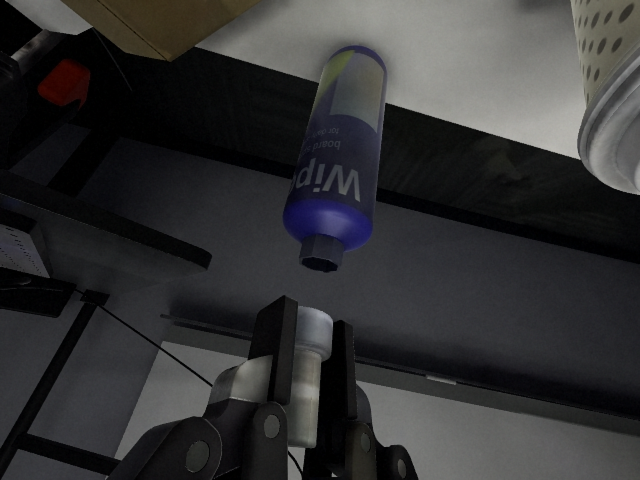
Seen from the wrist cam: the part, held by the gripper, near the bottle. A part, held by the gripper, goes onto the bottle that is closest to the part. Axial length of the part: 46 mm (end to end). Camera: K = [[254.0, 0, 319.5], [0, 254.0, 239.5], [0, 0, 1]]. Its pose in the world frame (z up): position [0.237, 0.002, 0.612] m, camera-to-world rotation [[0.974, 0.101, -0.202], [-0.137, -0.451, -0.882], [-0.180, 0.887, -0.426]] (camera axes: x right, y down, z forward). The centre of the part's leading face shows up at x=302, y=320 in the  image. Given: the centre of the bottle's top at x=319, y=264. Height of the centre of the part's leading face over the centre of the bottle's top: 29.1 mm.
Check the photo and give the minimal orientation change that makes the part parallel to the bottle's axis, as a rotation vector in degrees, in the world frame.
[14, -9, 0]
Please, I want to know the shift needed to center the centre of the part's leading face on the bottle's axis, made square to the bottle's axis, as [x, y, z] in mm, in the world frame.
[2.4, -2.8, 0.0]
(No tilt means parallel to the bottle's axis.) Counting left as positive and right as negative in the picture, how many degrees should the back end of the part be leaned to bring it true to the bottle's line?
5°
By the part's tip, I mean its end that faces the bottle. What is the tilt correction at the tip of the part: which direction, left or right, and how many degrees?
Right, 5°
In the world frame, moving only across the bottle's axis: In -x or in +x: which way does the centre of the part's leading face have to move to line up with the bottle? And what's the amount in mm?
2.4 mm +x
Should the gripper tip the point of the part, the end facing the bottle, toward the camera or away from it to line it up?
Toward the camera
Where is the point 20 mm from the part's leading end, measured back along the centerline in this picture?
x=296, y=366
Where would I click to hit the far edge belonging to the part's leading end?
x=300, y=331
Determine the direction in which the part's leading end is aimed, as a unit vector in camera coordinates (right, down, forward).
[0.06, -0.75, 0.65]
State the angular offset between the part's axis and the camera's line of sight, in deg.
67
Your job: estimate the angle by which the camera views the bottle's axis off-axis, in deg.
70
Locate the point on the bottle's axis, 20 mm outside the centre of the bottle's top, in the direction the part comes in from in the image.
x=311, y=303
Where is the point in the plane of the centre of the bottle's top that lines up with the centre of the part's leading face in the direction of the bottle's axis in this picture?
x=313, y=262
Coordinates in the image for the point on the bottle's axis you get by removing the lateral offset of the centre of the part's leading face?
x=308, y=322
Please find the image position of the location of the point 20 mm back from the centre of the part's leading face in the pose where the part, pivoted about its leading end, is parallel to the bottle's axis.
x=292, y=367
